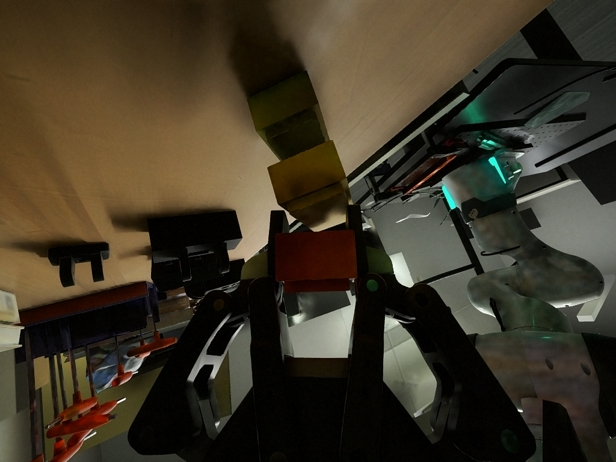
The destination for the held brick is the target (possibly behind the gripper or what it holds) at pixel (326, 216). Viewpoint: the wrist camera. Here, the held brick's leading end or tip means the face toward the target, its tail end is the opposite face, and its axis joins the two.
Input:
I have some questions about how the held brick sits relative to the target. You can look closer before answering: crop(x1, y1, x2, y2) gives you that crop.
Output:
crop(150, 130, 340, 320)
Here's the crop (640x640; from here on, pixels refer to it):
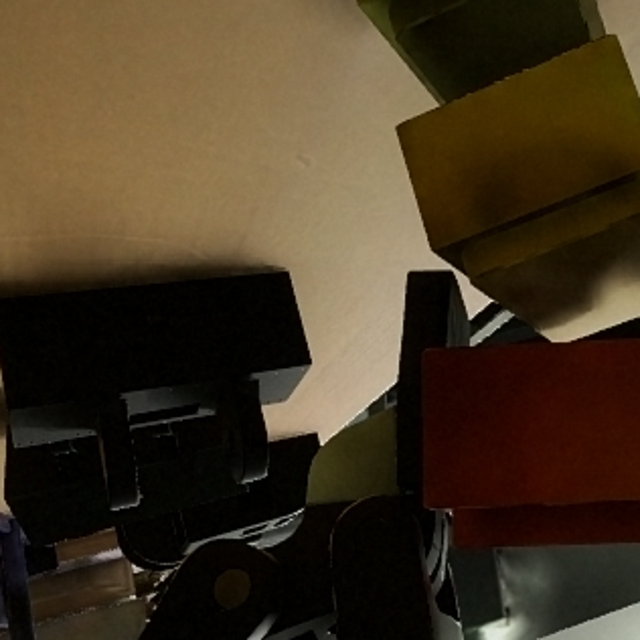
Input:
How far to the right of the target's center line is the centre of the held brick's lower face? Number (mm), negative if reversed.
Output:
-9.8
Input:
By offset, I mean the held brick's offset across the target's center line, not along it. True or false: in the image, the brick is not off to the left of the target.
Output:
False
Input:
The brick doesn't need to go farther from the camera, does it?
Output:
Yes, it does.
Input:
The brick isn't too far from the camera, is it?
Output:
No, it isn't.
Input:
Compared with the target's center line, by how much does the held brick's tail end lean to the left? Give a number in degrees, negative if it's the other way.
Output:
15
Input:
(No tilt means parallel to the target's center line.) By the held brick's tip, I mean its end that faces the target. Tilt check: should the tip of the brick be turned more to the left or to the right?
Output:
left
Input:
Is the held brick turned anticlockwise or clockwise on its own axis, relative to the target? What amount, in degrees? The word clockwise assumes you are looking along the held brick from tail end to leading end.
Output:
11 deg clockwise
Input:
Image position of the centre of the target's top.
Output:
(596,292)
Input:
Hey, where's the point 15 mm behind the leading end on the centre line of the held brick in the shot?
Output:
(566,483)
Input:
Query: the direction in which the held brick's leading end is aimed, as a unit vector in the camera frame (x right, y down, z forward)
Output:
[-0.03, -0.97, 0.22]
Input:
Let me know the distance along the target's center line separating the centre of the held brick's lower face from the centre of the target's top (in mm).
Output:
13.2
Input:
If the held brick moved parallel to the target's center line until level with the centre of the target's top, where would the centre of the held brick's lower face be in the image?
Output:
(537,308)
